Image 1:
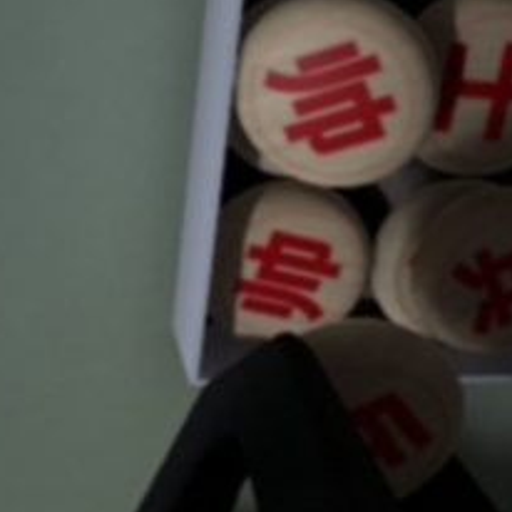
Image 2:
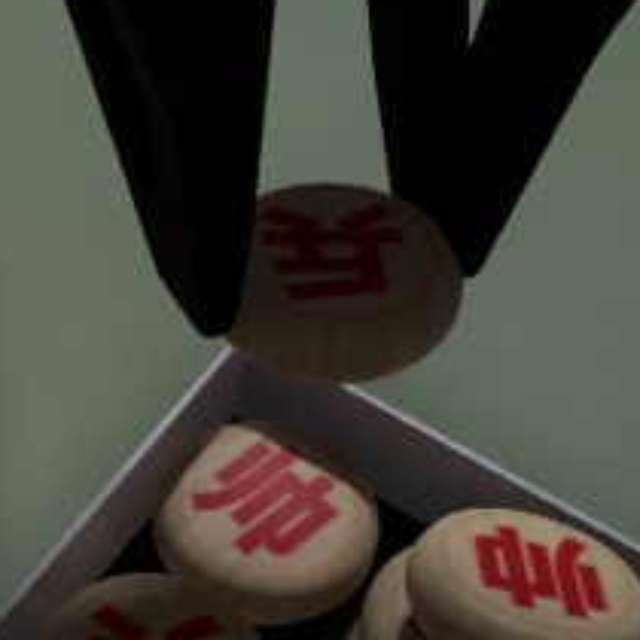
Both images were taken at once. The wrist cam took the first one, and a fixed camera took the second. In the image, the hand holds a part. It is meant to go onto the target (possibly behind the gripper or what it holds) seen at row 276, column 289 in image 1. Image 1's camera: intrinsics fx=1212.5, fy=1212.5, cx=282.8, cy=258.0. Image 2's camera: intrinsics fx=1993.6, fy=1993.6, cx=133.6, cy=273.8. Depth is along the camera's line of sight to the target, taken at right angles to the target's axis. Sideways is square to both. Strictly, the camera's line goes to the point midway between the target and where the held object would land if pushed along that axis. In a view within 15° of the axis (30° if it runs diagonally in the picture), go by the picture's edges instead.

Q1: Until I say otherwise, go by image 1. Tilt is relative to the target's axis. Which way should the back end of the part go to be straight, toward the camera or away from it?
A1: Toward the camera, by 4°.

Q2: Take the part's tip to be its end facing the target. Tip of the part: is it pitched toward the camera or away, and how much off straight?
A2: Toward, 4°

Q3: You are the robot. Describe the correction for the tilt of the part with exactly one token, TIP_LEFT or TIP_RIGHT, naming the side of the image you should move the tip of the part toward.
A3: TIP_LEFT

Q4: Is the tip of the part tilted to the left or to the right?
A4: The tip is tilted to the right.

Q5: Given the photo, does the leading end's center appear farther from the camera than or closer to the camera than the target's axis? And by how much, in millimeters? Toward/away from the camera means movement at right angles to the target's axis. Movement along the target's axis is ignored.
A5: closer, 2 mm

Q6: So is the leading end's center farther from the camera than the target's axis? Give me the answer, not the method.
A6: no
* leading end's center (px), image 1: [347, 394]
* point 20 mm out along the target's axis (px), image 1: [324, 345]
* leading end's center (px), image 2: [328, 310]
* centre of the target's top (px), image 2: [269, 500]
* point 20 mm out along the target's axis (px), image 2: [288, 397]
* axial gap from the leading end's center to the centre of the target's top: 35 mm
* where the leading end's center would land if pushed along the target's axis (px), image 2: [290, 501]
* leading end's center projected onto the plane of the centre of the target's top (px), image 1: [281, 264]
